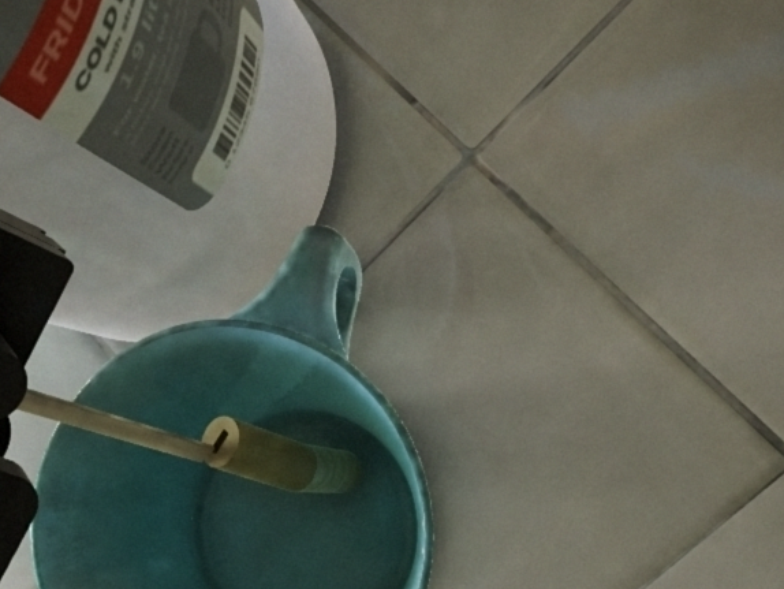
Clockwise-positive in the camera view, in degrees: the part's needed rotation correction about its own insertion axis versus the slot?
-15°
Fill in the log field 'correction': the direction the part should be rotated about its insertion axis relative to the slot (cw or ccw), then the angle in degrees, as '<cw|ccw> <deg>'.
ccw 15
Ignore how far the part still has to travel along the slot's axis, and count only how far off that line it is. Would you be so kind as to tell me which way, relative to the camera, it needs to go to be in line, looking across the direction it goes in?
Toward the camera
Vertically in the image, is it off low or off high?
Low
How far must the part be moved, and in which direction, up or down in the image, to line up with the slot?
3 mm up
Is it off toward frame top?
No
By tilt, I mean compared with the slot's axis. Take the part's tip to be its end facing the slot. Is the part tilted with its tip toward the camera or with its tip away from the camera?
It's tilted 2° with its tip away from the camera.
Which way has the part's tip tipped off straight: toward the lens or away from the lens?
Away from the lens, by 2°.
